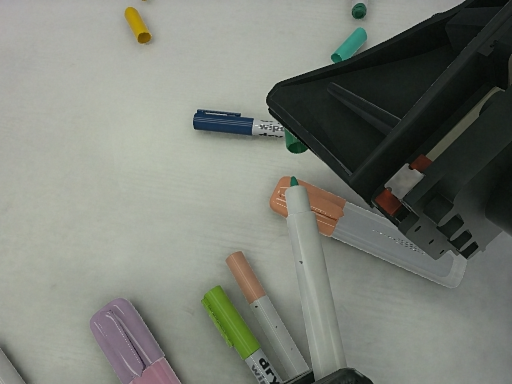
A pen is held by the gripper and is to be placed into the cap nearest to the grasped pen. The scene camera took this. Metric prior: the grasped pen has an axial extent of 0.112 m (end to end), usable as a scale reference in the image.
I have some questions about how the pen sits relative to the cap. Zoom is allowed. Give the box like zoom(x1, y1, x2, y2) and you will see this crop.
zoom(180, 80, 370, 270)
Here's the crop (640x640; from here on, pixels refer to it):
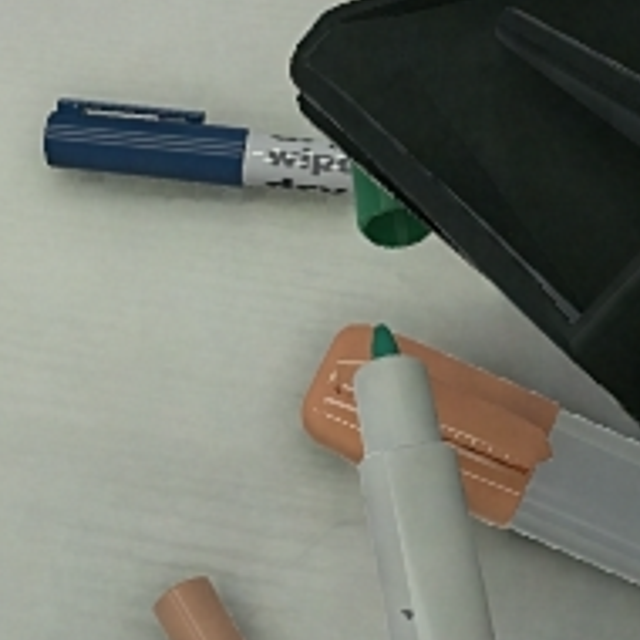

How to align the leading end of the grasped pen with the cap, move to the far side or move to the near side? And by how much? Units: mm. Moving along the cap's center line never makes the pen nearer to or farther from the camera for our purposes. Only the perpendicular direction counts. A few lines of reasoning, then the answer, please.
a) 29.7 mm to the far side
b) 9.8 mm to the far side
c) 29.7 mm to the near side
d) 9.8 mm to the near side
Leading end at [380, 324], cap at [399, 227]
Gap along the axis ≈ 19.4 mm
Pushed straight in, it lands at [365, 194]
Its miss has a component of 37.0 px to the near side
Scale that way ≈ 3.77 px/mm
Offset = 37.0 / 3.77 = 9.8 mm
Answer: b

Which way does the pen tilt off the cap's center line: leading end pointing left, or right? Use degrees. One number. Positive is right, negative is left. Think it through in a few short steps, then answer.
Leading end at [380, 324]
30 mm back along its center line: [424, 553]
If it were straight, that would be at [405, 553]
The difference has a component of 18.5 px right
At about 8.54 px/mm, that's 18.5 / 8.54 = 2.2 mm
Its back end leans asin(2.2 / 30) = 4° that way, so its leading end points left
Answer: -4
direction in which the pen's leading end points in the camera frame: [-0.14, -0.92, 0.37]
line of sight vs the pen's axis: 67°
